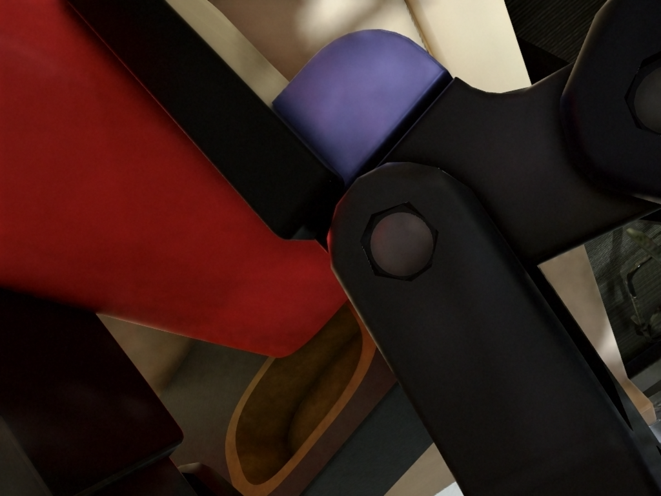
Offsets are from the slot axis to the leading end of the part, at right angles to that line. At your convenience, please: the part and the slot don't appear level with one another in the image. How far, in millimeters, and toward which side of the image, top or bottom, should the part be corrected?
Toward the bottom, 25.5 mm

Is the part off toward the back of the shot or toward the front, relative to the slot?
Toward the front

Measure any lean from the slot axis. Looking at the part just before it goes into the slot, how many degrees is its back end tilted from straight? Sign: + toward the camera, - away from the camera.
+8°

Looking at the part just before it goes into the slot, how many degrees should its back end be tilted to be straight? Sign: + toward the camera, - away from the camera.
-8°

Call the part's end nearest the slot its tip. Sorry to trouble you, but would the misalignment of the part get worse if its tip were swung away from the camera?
Yes
